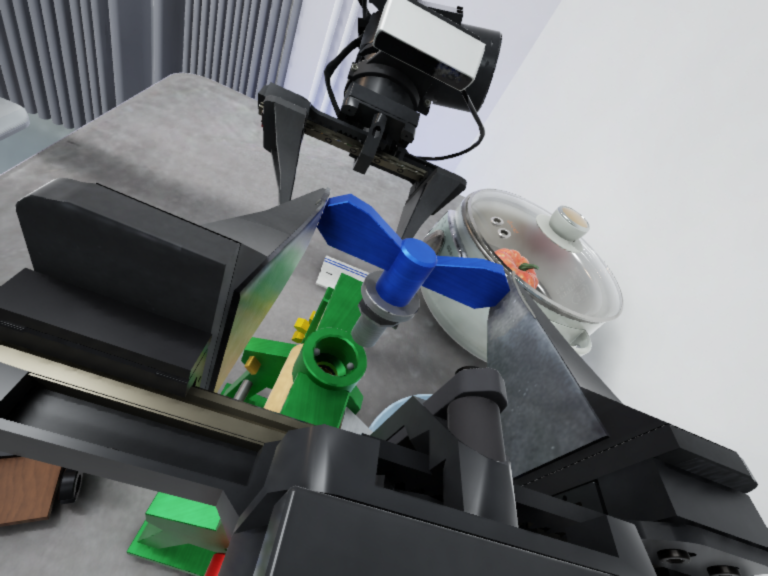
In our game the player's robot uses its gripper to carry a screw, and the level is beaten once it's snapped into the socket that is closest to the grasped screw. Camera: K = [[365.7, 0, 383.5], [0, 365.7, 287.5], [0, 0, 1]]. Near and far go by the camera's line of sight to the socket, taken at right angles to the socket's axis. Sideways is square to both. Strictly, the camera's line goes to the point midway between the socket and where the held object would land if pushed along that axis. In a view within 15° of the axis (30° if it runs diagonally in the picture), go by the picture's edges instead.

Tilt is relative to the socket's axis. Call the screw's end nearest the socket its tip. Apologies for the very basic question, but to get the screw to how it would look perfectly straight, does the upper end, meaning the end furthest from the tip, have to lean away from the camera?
No
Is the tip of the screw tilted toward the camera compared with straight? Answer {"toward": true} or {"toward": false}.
{"toward": true}
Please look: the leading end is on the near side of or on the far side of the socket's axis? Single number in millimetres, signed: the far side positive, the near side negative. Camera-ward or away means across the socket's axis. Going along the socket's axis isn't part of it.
7
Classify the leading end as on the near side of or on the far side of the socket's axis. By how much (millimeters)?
7 mm to the far side
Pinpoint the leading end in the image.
(362, 338)
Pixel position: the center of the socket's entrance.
(336, 354)
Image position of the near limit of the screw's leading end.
(357, 346)
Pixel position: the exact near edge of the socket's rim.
(325, 371)
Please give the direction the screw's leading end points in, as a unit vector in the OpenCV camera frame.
[-0.42, 0.67, 0.61]
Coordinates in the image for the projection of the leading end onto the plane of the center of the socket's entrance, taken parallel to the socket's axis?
(354, 351)
